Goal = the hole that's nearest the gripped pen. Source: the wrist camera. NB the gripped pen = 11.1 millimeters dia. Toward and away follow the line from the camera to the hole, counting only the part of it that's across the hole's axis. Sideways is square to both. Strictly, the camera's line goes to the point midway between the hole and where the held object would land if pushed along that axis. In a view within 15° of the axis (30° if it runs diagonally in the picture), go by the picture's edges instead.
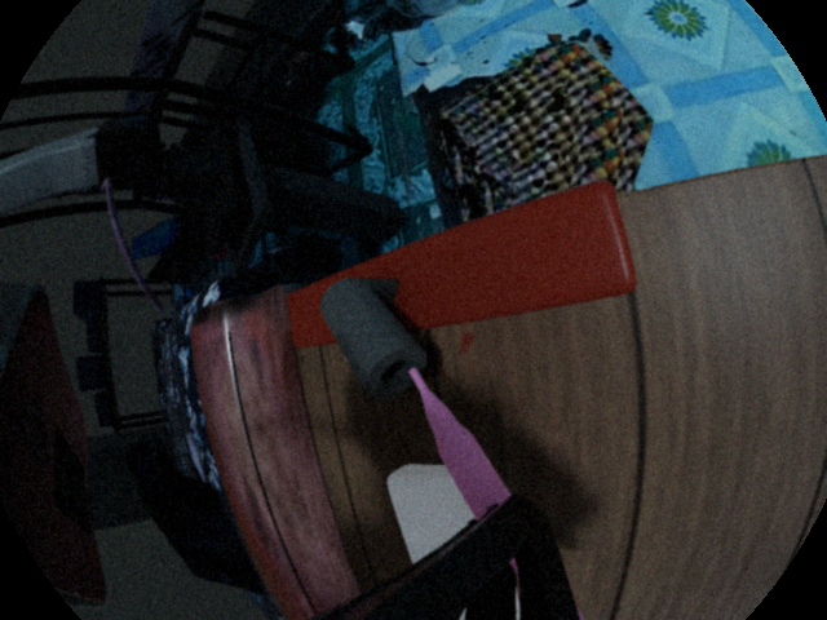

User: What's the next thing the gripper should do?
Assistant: Tilt the gripped pen's tail end 7° right, pivoting on its leading end. Shift the gripped pen 5.0 mm left and 2.4 mm to the far side. Then guide it straight in.

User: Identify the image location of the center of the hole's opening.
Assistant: (397, 373)

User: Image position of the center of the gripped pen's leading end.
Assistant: (412, 370)

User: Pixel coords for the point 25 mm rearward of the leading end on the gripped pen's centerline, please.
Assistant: (447, 431)

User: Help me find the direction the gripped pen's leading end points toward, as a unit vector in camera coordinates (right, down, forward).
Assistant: [-0.41, -0.62, 0.67]

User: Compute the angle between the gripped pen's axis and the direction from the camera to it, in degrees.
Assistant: 57

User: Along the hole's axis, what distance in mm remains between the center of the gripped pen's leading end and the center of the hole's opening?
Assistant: 4.3 mm

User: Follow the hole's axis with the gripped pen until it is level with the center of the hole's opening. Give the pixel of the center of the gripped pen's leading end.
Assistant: (406, 362)

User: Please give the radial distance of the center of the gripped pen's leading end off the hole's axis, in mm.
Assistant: 5.5
